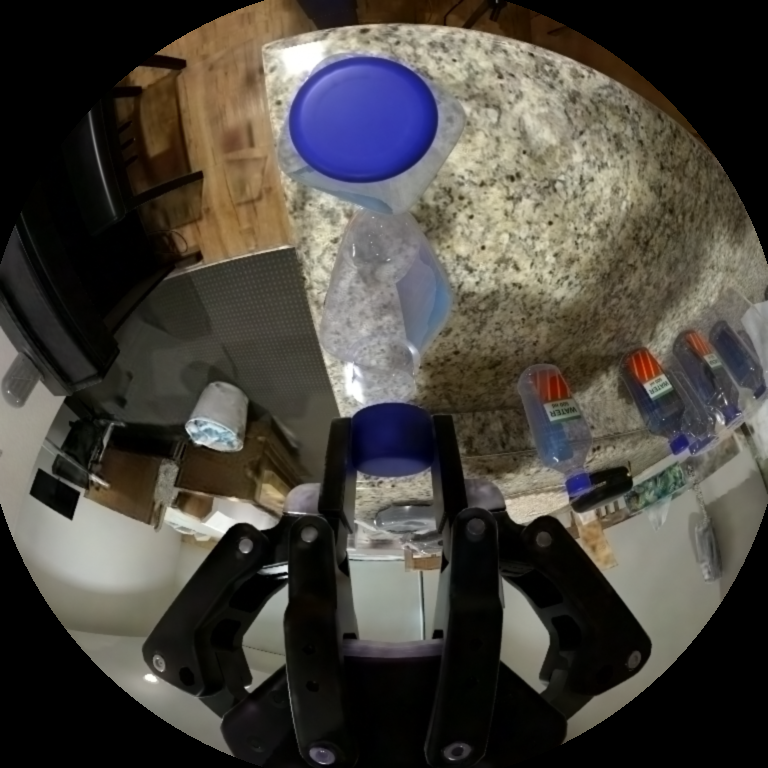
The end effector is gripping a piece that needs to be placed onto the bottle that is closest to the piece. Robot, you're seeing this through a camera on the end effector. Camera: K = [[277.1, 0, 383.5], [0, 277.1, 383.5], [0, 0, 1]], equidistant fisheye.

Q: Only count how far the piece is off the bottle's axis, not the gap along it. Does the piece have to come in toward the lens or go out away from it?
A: in
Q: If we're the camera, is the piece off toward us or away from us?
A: away from us
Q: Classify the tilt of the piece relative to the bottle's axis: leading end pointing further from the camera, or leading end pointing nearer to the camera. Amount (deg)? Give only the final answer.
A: nearer, 7°
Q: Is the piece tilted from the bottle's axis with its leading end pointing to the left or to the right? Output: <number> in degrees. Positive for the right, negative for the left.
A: 1
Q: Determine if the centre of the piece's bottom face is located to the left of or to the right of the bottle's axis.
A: right
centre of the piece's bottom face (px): (391, 422)
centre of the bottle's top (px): (383, 389)
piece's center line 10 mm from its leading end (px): (392, 446)
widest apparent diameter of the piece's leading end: 81 px
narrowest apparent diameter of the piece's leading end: 36 px
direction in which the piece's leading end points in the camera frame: [-0.01, -0.83, 0.56]
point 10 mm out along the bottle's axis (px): (384, 410)
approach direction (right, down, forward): [-0.02, -0.76, 0.65]
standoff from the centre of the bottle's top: 12.7 mm
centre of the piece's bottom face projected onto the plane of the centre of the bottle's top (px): (390, 395)
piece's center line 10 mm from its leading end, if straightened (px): (392, 445)
